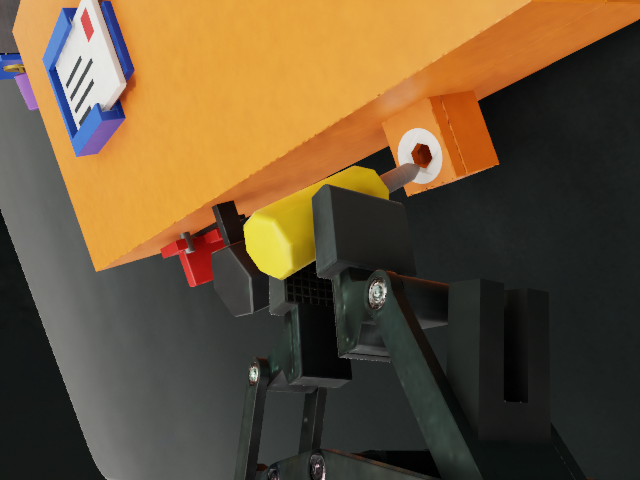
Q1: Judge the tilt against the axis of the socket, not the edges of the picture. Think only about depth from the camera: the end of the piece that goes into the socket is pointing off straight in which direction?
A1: Away from the camera
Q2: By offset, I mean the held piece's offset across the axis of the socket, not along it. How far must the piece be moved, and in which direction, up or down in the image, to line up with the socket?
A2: 2.7 mm up
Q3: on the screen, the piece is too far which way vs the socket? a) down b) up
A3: a
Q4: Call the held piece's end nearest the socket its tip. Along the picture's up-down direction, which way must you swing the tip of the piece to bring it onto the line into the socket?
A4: Downward
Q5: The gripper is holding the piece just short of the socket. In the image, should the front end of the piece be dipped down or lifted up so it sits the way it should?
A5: down
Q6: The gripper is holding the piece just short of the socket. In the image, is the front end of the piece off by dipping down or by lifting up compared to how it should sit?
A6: up
